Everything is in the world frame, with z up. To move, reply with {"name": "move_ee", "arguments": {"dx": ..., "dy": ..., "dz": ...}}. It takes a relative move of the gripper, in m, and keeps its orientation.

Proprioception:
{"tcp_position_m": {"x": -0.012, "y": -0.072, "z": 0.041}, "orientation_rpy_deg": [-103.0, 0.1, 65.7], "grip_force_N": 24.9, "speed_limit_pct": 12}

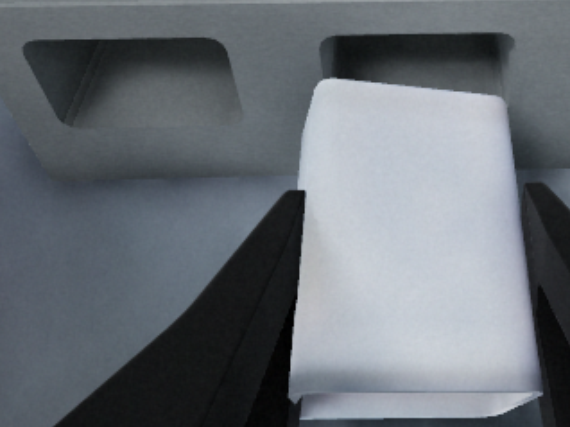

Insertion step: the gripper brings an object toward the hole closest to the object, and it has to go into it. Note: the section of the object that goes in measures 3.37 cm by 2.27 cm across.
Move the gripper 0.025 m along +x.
{"name": "move_ee", "arguments": {"dx": 0.025, "dy": 0.000, "dz": 0.000}}
